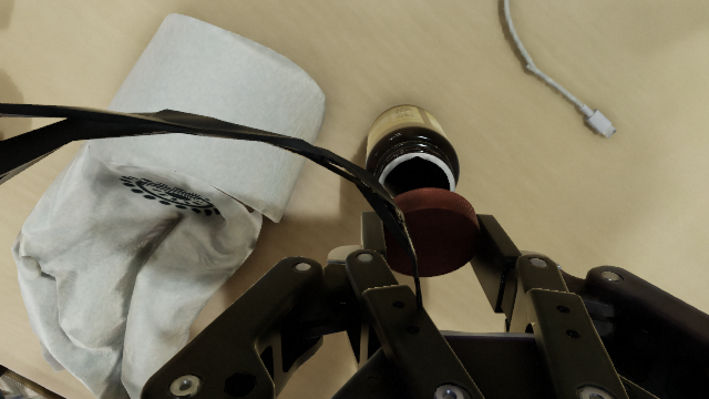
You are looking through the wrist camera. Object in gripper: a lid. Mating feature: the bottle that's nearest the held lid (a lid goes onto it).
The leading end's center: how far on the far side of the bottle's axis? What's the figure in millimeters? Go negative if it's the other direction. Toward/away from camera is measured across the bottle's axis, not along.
+6.7
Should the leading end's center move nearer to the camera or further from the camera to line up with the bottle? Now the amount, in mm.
6.7 mm nearer
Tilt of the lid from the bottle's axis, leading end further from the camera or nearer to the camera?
Nearer
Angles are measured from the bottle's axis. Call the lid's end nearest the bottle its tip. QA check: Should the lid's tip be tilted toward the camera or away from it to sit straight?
The tip should be tilted 19° away from the camera.
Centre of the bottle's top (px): [416, 190]
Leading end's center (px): [424, 225]
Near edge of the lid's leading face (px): [415, 188]
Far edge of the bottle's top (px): [423, 224]
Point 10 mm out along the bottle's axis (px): [418, 198]
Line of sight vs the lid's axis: 46 deg
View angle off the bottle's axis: 22 deg
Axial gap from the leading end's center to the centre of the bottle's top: 23.0 mm
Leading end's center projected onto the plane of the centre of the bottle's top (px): [419, 203]
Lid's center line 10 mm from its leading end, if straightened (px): [427, 237]
